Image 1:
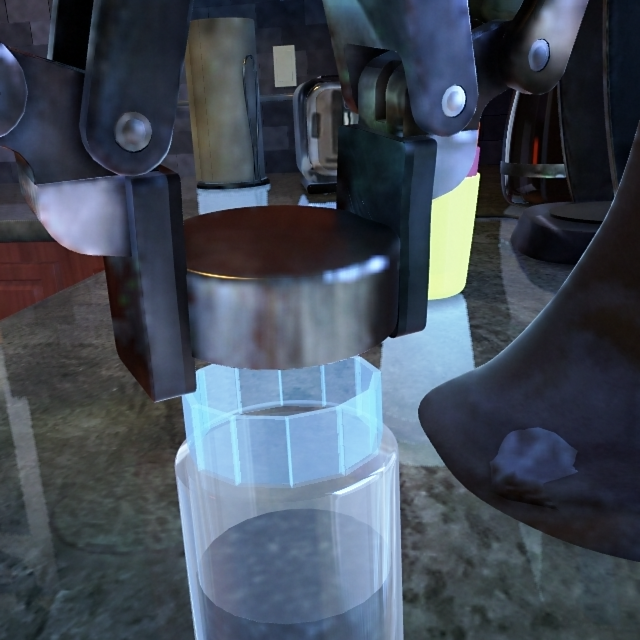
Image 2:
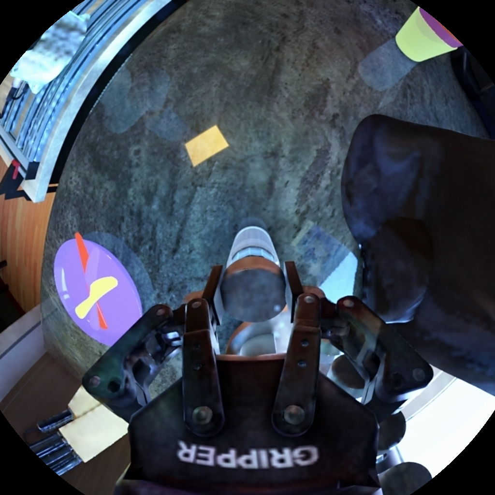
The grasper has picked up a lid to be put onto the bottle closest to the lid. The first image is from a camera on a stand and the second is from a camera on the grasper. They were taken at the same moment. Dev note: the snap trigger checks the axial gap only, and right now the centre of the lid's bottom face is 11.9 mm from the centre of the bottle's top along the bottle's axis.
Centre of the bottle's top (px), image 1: (281, 379)
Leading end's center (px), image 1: (278, 317)
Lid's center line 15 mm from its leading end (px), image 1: (276, 238)
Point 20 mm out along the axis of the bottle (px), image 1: (274, 274)
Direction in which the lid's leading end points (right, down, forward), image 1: [0.01, 0.92, 0.40]
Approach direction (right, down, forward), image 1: [0.05, 0.96, 0.28]
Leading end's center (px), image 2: (253, 284)
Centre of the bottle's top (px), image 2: (253, 276)
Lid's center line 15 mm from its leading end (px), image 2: (253, 298)
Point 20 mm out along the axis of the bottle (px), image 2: (253, 289)
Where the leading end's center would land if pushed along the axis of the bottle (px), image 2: (253, 276)
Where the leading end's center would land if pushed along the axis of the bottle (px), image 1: (283, 379)
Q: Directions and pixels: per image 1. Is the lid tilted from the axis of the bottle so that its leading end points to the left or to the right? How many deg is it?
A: Left, 2°
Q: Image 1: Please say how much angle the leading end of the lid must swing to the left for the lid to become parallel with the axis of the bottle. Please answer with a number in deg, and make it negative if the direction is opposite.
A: -2
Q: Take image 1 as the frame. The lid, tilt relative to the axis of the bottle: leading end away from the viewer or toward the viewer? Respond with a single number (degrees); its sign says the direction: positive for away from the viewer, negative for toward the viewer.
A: 8
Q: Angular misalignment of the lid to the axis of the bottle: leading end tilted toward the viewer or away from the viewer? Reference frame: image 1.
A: Away
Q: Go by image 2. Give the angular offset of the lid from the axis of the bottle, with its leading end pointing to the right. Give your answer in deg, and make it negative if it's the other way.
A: 1
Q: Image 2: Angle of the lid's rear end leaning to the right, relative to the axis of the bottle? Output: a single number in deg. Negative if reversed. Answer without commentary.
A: -1
